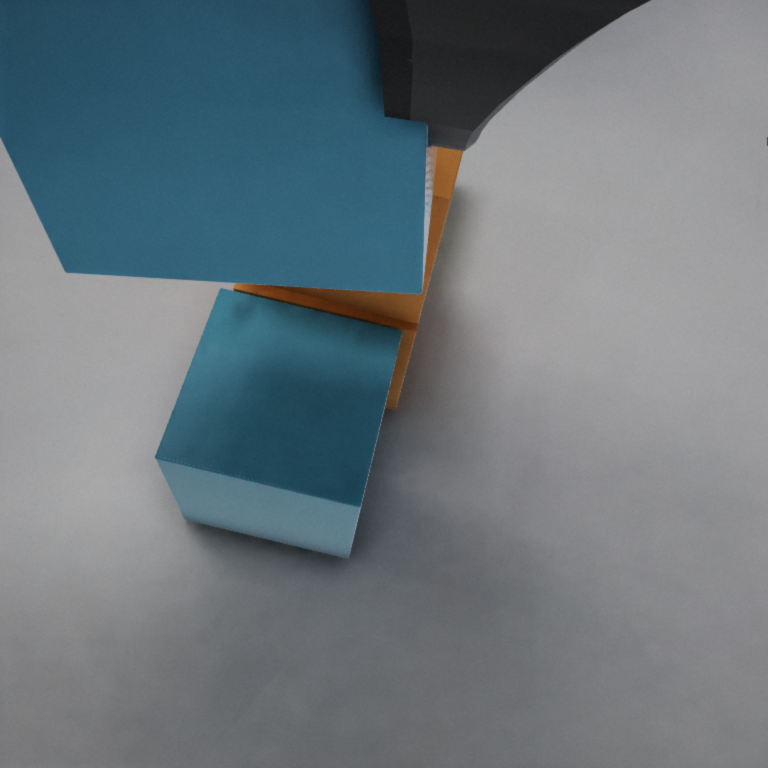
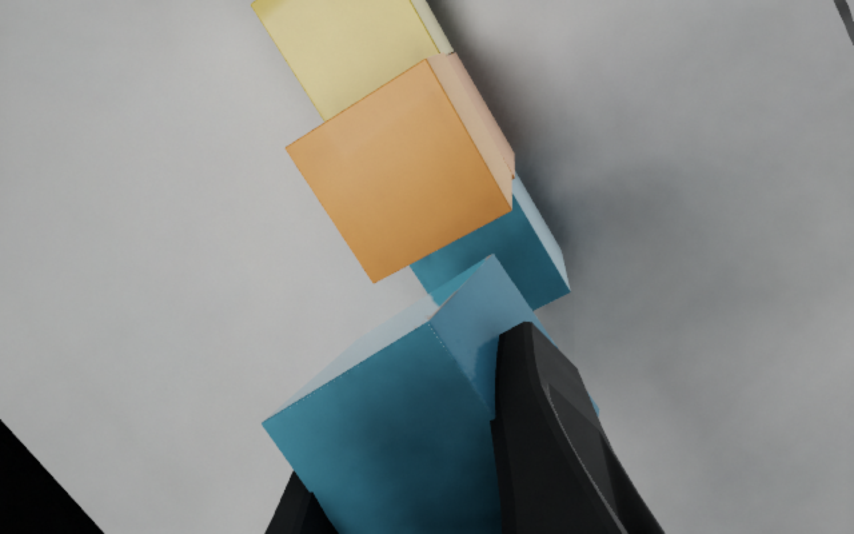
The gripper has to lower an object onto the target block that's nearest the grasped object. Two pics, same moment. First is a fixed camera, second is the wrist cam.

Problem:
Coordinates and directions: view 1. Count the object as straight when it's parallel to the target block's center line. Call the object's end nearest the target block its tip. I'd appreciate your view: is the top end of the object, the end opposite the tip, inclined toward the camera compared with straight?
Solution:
No
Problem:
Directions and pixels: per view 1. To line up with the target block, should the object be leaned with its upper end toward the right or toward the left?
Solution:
Its upper end should be leaned toward the right.
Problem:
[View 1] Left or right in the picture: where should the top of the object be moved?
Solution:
Right
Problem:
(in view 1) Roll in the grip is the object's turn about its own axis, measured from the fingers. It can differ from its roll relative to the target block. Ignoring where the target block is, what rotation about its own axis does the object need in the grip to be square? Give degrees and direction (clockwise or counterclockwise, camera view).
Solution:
5.5° clockwise
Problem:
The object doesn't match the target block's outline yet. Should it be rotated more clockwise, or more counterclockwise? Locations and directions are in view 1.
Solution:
It should be rotated more clockwise.
